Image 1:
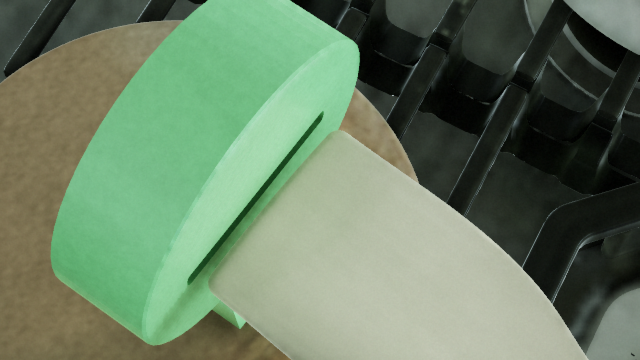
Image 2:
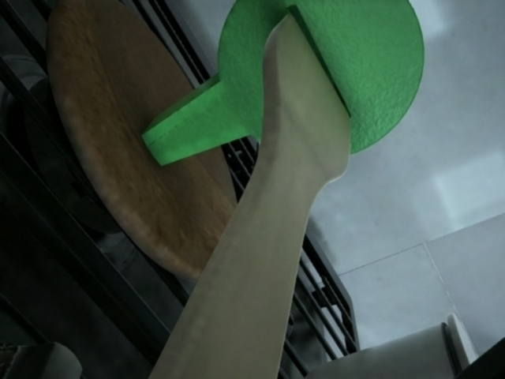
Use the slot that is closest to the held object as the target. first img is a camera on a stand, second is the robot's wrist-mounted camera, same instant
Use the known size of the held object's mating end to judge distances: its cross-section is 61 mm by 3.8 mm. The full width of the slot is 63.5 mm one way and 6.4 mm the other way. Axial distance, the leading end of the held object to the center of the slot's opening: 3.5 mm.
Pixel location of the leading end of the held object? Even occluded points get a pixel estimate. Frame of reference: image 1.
(268, 202)

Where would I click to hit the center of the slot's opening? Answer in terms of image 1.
(257, 196)

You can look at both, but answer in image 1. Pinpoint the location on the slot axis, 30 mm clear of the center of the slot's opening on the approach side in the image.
(345, 256)

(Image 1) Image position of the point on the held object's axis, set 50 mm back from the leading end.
(412, 313)

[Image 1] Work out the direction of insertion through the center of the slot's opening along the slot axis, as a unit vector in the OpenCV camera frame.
[-0.81, -0.54, 0.20]

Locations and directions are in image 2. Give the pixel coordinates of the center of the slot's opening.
(319, 65)

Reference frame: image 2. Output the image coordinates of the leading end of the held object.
(319, 67)

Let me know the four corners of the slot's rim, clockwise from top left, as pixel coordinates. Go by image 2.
(283, 9), (295, 2), (352, 117), (341, 123)

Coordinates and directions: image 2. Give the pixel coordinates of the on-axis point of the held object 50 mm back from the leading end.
(309, 99)

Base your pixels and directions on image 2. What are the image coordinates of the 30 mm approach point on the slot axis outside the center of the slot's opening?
(320, 81)

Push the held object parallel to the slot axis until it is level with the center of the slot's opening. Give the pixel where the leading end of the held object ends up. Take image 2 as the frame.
(319, 65)

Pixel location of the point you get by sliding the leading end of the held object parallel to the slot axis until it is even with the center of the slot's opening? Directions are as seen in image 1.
(258, 195)

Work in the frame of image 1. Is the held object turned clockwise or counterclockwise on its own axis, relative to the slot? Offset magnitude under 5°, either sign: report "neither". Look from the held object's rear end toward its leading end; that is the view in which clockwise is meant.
neither

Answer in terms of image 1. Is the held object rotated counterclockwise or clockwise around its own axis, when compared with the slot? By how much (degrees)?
counterclockwise, 3°

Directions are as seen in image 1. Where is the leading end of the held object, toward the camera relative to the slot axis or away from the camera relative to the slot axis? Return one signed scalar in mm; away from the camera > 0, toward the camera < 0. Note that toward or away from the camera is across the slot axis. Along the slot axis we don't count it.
0.0

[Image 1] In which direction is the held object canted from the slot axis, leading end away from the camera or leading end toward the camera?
toward

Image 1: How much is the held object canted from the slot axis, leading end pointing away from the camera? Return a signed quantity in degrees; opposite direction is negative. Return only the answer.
-5

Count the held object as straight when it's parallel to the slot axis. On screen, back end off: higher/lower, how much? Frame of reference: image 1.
Lower, 3°
